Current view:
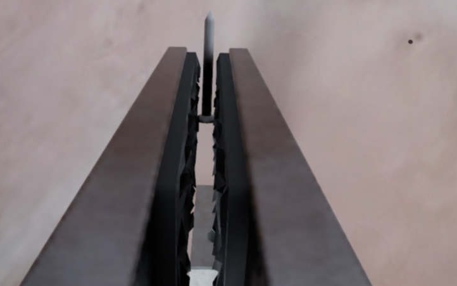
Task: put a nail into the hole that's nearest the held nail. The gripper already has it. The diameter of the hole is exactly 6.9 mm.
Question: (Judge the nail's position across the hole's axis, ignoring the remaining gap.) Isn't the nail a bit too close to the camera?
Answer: Yes
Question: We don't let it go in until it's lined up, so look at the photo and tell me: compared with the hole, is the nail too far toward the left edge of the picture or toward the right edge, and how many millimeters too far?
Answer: Toward the left edge, 4.0 mm
